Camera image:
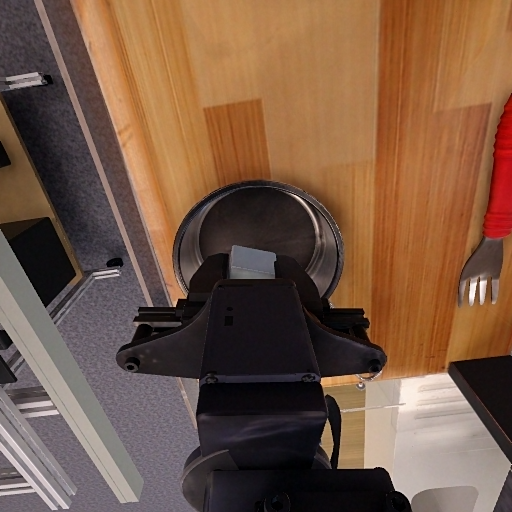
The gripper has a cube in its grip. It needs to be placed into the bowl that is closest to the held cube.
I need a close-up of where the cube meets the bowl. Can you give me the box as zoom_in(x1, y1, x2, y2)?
zoom_in(90, 70, 380, 360)
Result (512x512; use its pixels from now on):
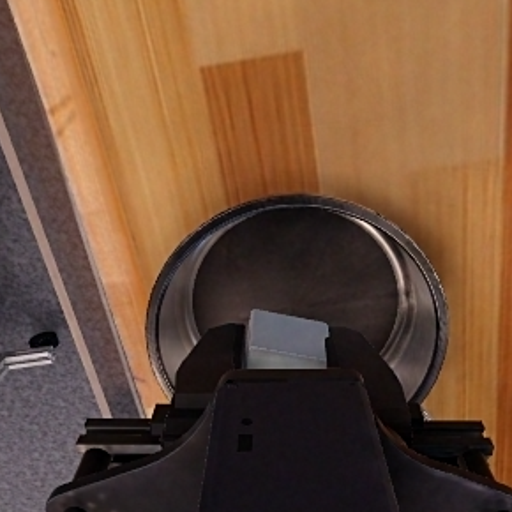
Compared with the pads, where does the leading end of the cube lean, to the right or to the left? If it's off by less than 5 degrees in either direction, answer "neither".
neither
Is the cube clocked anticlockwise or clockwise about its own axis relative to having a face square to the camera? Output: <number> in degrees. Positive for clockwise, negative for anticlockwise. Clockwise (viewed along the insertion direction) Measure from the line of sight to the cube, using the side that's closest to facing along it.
+13
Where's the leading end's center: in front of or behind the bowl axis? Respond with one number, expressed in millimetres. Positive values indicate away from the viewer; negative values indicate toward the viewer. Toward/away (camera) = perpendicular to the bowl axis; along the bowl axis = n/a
+0.5
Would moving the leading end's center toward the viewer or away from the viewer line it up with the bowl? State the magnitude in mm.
Toward, 0.5 mm
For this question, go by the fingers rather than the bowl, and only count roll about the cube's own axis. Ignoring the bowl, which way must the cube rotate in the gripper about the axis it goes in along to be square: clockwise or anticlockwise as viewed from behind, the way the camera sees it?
anticlockwise
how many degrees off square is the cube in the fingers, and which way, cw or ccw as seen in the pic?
11° cw
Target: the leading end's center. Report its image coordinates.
(282, 348)
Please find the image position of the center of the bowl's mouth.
(297, 345)
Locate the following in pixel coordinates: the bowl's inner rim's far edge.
(299, 454)
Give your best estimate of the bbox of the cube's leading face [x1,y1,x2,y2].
[238, 307, 328, 386]
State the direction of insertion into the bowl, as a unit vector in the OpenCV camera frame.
[-0.02, -0.46, 0.89]
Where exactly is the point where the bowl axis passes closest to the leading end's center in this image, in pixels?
(297, 347)
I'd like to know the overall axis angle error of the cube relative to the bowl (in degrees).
1 degree
